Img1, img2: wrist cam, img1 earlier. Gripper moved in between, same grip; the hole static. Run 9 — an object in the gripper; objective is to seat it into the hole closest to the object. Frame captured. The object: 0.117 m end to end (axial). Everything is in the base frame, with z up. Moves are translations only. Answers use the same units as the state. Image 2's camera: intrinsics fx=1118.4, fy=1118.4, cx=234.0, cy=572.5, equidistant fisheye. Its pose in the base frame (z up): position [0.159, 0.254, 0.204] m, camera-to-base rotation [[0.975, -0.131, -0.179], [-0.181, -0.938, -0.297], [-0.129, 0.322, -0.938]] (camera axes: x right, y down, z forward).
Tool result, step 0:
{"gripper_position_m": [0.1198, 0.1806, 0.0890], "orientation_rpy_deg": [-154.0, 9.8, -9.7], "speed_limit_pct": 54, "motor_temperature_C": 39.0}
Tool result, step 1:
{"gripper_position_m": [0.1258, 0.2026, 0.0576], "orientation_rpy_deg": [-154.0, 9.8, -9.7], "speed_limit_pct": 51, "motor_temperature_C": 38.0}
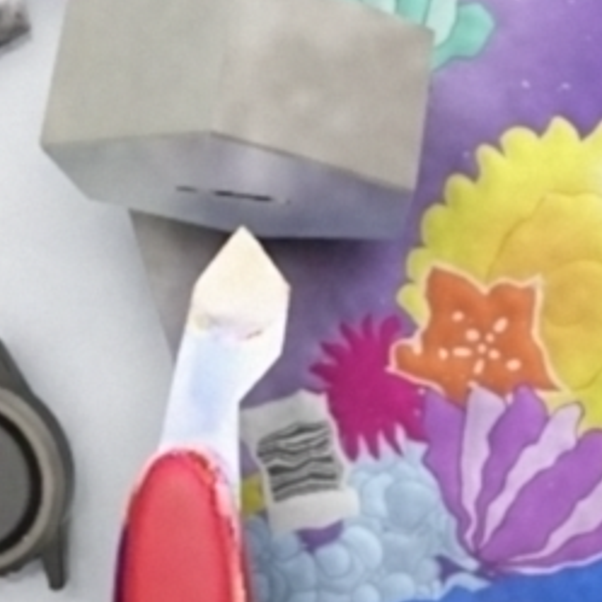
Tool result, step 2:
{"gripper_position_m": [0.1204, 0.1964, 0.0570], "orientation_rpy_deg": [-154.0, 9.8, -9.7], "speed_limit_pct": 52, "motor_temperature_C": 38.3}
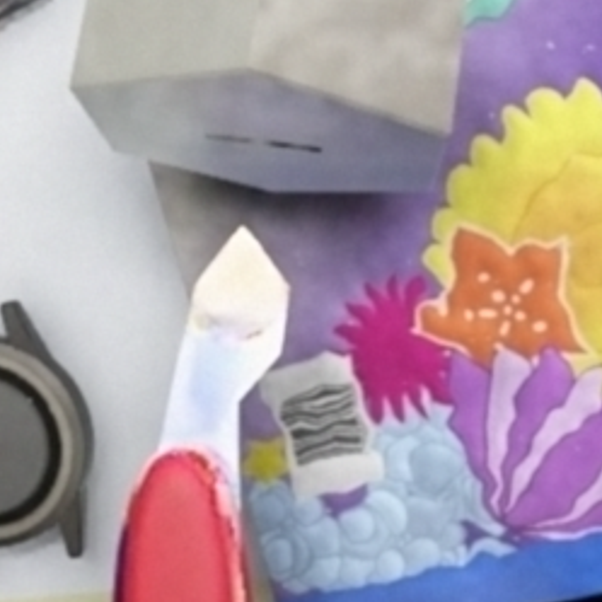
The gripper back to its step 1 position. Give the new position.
[0.1258, 0.2026, 0.0576]
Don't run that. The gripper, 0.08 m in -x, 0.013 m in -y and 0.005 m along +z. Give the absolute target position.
[0.0404, 0.1834, 0.0620]
